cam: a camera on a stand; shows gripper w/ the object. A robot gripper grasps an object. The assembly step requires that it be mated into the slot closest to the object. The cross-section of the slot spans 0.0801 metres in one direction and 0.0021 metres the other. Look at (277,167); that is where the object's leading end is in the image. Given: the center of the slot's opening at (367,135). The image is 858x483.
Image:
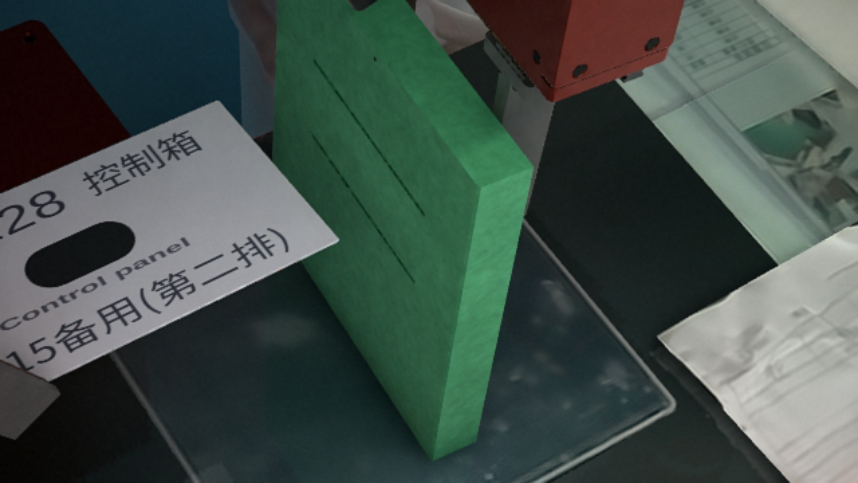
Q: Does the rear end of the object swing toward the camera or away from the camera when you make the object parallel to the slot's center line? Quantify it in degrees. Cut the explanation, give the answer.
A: Away, 2°
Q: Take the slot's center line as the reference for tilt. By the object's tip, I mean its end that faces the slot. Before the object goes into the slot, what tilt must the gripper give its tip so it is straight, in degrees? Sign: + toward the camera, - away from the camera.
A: +2°
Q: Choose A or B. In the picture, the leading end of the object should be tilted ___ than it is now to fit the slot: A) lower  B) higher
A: A
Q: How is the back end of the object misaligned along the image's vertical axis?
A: Tilted down
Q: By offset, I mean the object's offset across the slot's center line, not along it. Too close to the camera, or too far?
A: Too close.
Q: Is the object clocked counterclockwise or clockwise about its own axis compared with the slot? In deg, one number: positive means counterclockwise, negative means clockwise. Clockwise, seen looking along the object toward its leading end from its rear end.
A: 5
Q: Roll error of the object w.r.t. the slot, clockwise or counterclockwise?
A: Counterclockwise
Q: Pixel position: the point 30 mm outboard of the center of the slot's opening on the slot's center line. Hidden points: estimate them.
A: (291,163)
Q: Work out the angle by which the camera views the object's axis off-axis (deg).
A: 70°
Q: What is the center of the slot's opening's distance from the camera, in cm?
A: 62.6 cm
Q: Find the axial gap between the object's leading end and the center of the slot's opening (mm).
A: 37 mm
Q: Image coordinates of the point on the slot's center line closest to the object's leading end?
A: (273,170)
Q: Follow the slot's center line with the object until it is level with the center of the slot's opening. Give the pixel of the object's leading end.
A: (371,132)
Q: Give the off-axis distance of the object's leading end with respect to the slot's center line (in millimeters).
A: 5 mm
